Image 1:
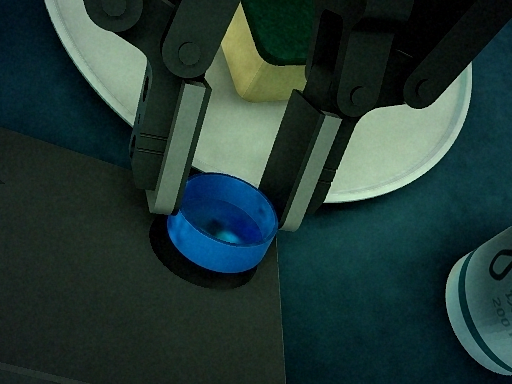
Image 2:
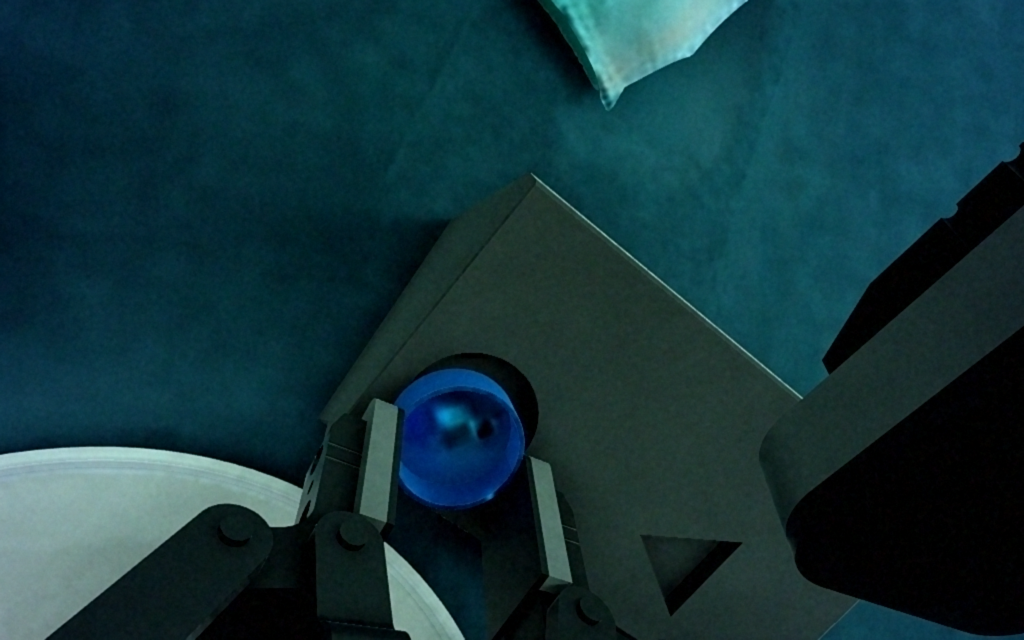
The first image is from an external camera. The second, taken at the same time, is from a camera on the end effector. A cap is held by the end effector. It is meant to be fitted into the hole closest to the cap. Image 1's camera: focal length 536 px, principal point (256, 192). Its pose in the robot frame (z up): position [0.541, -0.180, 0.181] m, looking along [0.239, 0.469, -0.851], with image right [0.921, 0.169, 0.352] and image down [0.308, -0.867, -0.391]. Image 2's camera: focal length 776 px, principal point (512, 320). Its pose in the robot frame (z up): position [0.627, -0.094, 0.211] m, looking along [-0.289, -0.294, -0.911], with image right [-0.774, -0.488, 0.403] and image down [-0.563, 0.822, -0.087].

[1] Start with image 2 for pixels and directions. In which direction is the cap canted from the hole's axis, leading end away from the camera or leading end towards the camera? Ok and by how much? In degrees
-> away, 1.2 degrees
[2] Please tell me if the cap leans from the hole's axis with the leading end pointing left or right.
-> left
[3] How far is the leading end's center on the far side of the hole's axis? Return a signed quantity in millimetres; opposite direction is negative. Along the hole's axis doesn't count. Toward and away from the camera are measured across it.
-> 0.9
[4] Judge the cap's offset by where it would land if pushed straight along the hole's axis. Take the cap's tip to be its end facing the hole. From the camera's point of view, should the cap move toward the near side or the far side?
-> Toward the near side.
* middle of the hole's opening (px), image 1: (205, 246)
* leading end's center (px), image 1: (217, 233)
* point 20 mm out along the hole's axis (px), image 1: (230, 193)
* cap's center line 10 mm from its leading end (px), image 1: (228, 209)
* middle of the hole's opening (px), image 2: (469, 417)
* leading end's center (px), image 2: (451, 428)
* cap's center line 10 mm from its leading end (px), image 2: (457, 448)
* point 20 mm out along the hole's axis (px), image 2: (475, 459)
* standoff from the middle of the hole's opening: 2.7 mm
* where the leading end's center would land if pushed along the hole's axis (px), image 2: (451, 423)
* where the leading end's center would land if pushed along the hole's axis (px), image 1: (213, 240)
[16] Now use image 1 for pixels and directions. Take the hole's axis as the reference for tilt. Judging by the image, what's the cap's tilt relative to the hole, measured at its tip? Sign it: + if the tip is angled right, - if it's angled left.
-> 1.5°
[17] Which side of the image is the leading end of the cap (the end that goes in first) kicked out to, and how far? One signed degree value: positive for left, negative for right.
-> -1.5°
